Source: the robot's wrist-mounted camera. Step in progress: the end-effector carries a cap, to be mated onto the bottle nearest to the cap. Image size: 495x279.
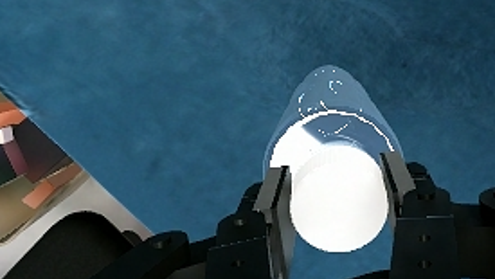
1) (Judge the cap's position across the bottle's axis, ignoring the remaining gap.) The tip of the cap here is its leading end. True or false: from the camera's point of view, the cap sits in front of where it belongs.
True

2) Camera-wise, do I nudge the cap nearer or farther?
farther

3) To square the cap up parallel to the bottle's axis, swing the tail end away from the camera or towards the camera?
towards

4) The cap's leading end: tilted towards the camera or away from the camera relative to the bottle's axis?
towards

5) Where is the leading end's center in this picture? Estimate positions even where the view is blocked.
(338, 189)

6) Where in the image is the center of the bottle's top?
(337, 183)

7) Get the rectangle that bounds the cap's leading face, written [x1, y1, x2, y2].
[291, 145, 384, 231]

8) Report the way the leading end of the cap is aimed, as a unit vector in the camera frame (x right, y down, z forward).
[-0.06, -0.23, 0.97]

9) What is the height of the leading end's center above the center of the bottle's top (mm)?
16.3 mm

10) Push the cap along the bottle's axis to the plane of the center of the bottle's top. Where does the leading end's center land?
(337, 175)
